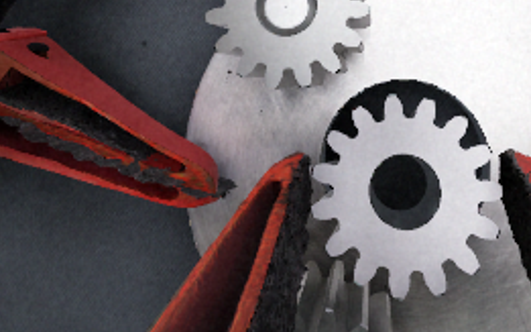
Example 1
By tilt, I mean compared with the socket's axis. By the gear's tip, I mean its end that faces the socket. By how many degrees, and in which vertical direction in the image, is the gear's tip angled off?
10° down

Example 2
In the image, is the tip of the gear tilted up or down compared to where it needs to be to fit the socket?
down

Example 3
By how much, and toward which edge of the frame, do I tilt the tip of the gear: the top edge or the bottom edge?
10° toward the top edge

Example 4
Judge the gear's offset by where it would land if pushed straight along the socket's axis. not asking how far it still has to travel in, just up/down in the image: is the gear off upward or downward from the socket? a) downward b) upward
a

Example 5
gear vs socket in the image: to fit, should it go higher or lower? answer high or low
high

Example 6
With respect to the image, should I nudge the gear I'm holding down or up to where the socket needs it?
up

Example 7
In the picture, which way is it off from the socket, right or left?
left

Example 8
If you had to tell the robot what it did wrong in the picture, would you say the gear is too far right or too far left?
I'd say it's too far left.
